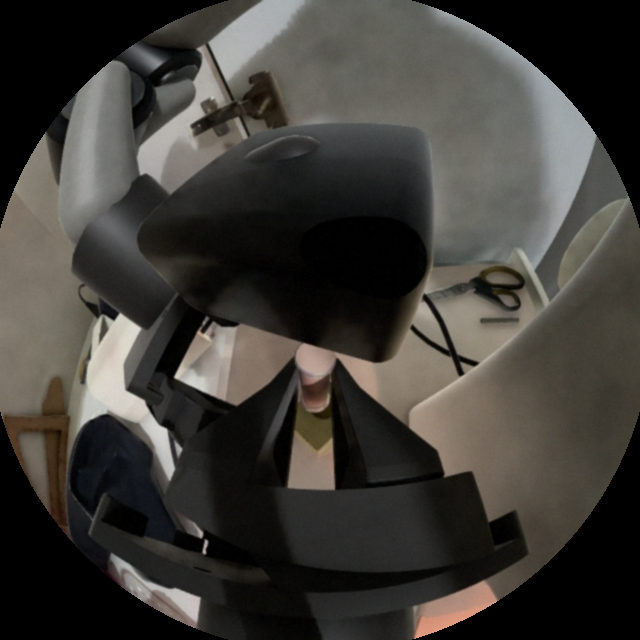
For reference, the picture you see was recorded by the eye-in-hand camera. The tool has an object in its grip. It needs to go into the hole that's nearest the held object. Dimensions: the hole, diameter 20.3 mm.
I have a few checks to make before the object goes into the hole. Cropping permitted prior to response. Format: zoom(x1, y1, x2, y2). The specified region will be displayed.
zoom(270, 340, 380, 450)
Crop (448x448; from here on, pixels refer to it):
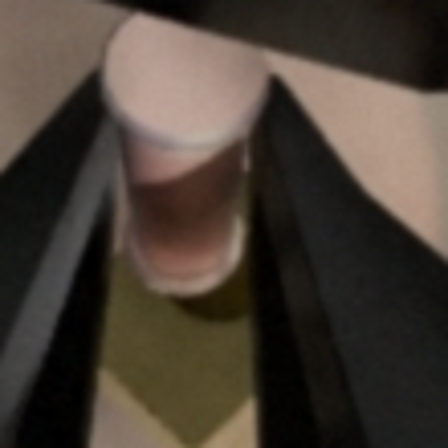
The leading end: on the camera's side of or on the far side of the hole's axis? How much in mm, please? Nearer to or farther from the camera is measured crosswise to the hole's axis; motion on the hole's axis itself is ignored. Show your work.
Leading end at (182, 241), hole at (218, 270)
Gap along the axis ≈ 27.3 mm
Pushed straight in, it lands at (184, 293)
Its miss has a component of 24.0 px towards the camera
Scale that way ≈ 5.13 px/mm
Offset = 24.0 / 5.13 = 4.7 mm
So: camera's side, 4.7 mm
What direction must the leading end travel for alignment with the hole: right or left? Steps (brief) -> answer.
Leading end at (182, 241), hole at (218, 270)
Gap along the axis ≈ 27.3 mm
Pushed straight in, it lands at (184, 293)
Its miss has a component of 33.6 px left
Scale that way ≈ 5.54 px/mm
Offset = 33.6 / 5.54 = 6.1 mm
So: right
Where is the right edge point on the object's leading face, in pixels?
(242, 242)
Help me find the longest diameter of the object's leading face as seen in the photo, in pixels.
118 px
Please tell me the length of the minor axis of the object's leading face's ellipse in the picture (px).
108 px
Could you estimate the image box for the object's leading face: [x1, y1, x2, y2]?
[123, 187, 241, 296]
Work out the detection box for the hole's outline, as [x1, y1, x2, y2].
[162, 219, 273, 322]
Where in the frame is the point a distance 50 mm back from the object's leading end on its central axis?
(184, 77)
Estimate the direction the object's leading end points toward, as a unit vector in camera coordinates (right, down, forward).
[-0.02, 0.65, 0.76]
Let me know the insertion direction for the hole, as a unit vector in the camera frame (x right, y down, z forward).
[-0.01, 0.65, 0.76]
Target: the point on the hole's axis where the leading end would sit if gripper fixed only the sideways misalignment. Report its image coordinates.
(222, 214)
